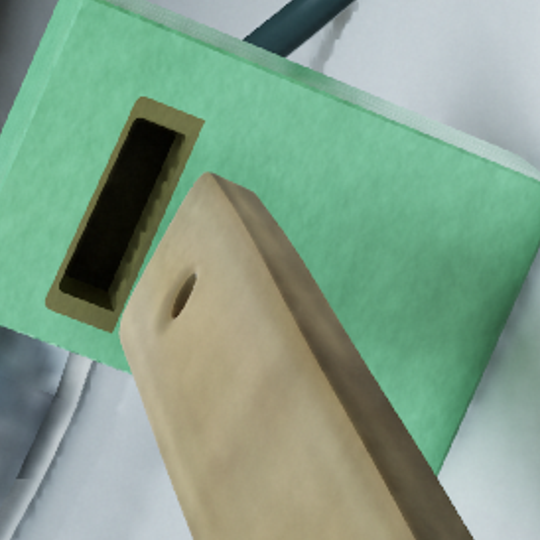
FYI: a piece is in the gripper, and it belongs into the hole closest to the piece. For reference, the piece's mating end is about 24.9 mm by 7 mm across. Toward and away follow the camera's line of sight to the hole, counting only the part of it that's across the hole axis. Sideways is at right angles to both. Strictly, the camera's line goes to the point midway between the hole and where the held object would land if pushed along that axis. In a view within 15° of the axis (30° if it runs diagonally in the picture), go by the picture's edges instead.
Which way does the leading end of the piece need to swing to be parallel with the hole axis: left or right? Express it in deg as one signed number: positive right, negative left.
0
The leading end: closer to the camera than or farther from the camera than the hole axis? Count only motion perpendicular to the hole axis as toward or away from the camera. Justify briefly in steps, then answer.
Leading end at [179, 253], hole at [123, 213]
Gap along the axis ≈ 16.8 mm
Pushed straight in, it lands at [164, 221]
Its miss has a component of 23.8 px farther from the camera
Scale that way ≈ 7.01 px/mm
Offset = 23.8 / 7.01 = 3.4 mm
So: Farther
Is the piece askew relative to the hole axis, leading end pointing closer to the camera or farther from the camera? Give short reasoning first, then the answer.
If it were straight, the piece would be seen about 17° from end-on
It's seen about 19° from end-on
Its back end leans 19 - 17 = 2° farther from the camera, so its leading end points closer to the camera
So: Closer
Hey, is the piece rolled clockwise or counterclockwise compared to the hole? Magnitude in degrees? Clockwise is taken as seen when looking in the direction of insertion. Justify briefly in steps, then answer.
Across its leading end, its midline runs from [141, 325] to [216, 182]
Matched to the hole, that would run from [146, 327] to [211, 180]
So it's rolled about 4° clockwise
So: 4° clockwise
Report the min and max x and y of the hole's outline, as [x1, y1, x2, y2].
[56, 113, 190, 312]
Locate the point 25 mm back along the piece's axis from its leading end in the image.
[209, 315]
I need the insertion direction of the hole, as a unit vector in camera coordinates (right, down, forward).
[-0.15, -0.10, 0.98]
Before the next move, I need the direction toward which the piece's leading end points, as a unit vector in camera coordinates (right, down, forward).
[-0.17, -0.13, 0.98]
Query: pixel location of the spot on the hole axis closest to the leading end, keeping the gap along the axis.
[136, 245]
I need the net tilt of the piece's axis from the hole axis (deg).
2
